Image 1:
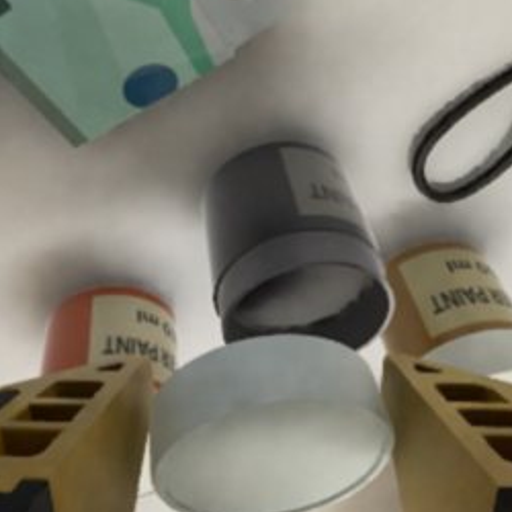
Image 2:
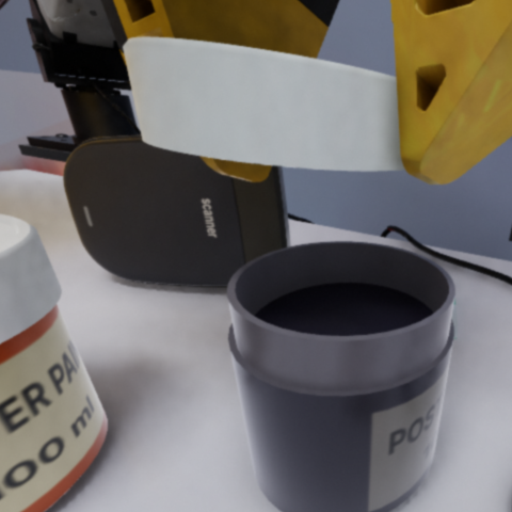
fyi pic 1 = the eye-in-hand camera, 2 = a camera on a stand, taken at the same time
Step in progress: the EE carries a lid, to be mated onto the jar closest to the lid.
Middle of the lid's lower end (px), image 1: (263, 405)
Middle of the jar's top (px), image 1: (308, 321)
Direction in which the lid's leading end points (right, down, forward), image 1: [-0.12, -0.59, 0.80]
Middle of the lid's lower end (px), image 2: (298, 152)
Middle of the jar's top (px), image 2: (348, 277)
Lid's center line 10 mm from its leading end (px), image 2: (296, 101)
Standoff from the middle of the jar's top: 24.2 mm
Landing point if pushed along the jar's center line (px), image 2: (304, 254)
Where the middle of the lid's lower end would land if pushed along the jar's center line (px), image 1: (248, 322)
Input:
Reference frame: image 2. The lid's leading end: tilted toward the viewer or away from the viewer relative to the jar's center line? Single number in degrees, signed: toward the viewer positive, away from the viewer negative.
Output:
1
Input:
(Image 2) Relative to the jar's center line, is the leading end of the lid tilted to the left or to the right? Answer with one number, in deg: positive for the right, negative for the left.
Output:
-1
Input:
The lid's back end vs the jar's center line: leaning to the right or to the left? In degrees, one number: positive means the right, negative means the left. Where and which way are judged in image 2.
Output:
1
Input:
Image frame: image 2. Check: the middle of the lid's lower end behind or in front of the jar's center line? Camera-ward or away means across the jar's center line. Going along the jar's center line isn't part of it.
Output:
Behind
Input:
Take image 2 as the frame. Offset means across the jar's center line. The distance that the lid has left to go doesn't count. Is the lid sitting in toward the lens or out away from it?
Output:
out
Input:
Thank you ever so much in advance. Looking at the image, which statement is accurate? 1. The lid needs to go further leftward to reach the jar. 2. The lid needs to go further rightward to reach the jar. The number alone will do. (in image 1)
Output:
2
